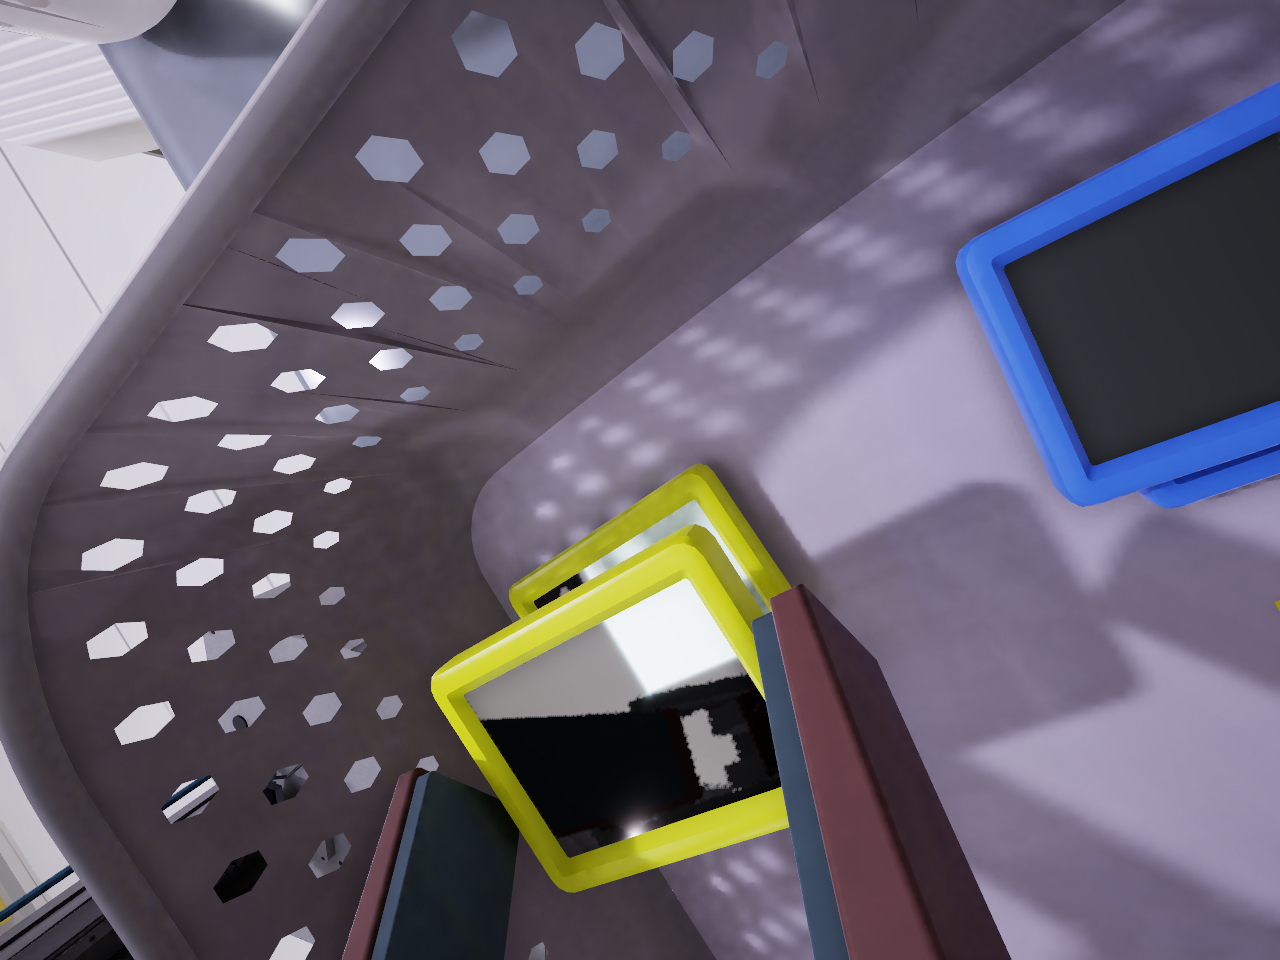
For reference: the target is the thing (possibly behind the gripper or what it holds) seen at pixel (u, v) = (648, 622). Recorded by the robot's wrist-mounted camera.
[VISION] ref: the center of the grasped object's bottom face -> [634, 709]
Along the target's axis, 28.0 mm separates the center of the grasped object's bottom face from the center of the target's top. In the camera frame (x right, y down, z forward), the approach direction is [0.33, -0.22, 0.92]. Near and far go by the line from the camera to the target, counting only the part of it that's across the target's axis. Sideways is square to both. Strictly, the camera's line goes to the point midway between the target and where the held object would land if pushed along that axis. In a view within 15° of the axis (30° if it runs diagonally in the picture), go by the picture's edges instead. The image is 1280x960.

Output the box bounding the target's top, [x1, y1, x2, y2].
[499, 465, 824, 755]

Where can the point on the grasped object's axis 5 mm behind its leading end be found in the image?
[623, 729]

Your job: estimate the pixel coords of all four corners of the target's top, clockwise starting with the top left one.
[499, 594], [695, 465], [824, 655], [608, 755]

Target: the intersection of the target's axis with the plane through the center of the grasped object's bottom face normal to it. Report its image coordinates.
[592, 699]

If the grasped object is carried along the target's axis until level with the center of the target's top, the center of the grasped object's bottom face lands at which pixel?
[683, 629]

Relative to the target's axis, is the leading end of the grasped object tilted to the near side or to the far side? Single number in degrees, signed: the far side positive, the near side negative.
0

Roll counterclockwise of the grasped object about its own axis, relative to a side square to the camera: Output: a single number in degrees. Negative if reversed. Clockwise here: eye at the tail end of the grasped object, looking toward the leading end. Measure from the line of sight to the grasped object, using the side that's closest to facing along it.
-29

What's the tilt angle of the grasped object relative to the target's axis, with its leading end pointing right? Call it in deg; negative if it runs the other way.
0

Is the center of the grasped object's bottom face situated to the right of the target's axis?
Yes

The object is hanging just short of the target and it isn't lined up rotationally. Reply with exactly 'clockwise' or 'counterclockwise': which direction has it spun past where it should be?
clockwise

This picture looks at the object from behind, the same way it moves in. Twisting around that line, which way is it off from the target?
Clockwise.
